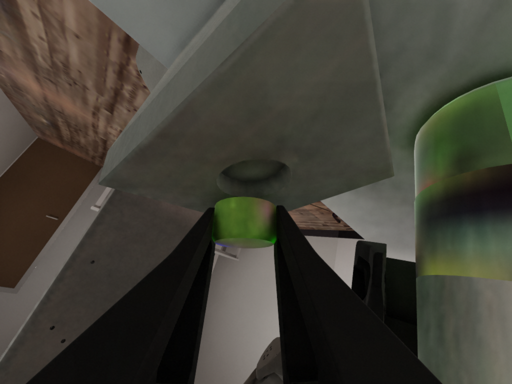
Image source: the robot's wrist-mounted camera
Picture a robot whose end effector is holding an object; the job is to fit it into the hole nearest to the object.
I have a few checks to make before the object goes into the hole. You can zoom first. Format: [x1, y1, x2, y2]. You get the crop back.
[200, 140, 340, 280]
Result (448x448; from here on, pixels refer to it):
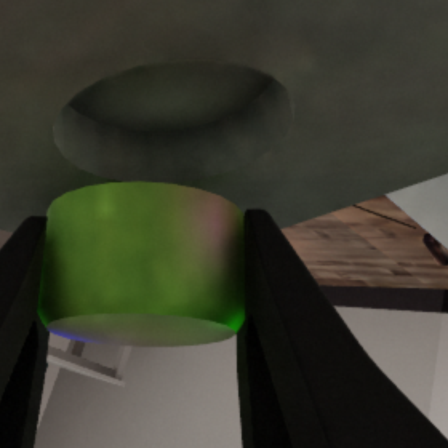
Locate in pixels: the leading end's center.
(146, 220)
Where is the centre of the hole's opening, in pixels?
(175, 132)
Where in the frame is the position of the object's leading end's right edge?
(244, 222)
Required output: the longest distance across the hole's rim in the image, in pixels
243
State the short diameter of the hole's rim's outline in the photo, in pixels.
122
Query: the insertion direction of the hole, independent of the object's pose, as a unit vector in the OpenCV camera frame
[-0.11, -0.89, 0.44]
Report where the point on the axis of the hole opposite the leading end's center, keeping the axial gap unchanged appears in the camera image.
(181, 184)
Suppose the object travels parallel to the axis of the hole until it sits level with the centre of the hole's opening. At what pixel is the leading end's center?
(142, 172)
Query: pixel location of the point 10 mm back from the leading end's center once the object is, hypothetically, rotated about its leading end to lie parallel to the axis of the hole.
(152, 283)
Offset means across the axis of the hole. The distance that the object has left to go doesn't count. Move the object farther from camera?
No
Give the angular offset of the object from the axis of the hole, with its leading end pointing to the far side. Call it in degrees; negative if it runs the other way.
-1
